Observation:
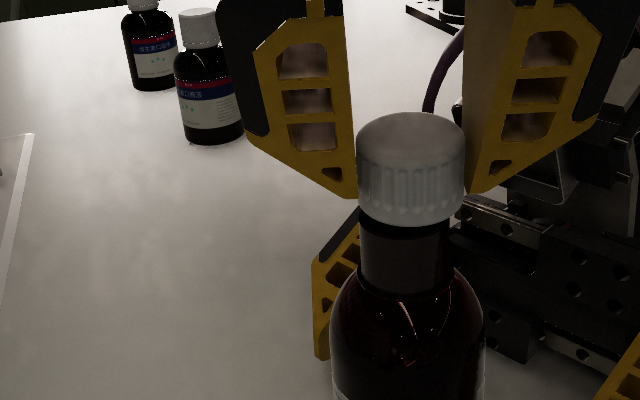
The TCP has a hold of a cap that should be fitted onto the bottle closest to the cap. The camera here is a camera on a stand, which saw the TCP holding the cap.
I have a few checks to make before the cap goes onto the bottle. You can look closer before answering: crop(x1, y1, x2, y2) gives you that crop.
crop(330, 110, 500, 280)
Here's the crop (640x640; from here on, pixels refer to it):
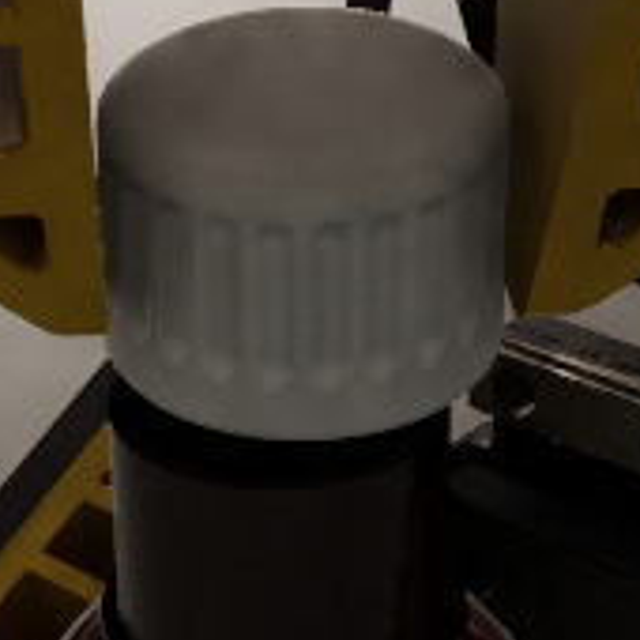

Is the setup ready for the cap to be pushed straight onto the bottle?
No. Swing the cap's back end 5° further from the camera, pivoting on its lower end. Shift the cap 2 mm to the left and 3 mm nearer to the camera. Then slide it straight on.

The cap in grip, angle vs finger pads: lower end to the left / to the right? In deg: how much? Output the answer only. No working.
1° right
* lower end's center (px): (301, 324)
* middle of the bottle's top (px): (277, 399)
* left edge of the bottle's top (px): (105, 402)
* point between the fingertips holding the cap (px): (305, 291)
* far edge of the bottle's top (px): (276, 317)
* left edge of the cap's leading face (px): (102, 326)
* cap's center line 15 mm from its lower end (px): (300, 151)
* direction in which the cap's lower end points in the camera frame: [0.07, 0.83, 0.56]
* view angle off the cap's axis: 56°
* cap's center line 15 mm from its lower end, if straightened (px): (297, 142)
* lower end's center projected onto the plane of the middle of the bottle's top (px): (302, 380)
